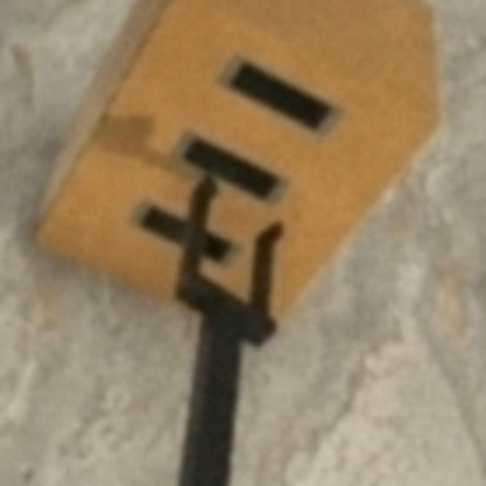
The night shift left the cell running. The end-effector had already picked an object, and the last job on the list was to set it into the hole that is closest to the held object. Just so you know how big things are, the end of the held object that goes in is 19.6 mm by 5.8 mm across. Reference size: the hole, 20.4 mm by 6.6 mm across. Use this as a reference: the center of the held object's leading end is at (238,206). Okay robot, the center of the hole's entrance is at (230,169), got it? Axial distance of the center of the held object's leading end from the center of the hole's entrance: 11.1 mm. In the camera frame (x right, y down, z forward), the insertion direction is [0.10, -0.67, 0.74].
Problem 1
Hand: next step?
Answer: Turn the object 9 degrees counterclockwise, as seen from its rear end. Move the object 2.5 mm left and 0.9 mm to the near side. Then slide it straight in.
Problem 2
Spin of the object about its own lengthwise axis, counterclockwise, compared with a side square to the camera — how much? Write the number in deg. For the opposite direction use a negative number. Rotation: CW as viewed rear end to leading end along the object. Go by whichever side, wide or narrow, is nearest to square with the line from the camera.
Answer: -32
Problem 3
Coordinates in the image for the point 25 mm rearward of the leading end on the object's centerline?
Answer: (228,284)
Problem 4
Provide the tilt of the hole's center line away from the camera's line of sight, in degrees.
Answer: 36 degrees
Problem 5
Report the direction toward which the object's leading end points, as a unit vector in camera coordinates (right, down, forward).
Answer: [0.09, -0.65, 0.76]
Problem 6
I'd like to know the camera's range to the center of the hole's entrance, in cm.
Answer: 26.1 cm
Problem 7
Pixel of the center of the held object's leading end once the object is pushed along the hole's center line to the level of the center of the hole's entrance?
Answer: (242,174)
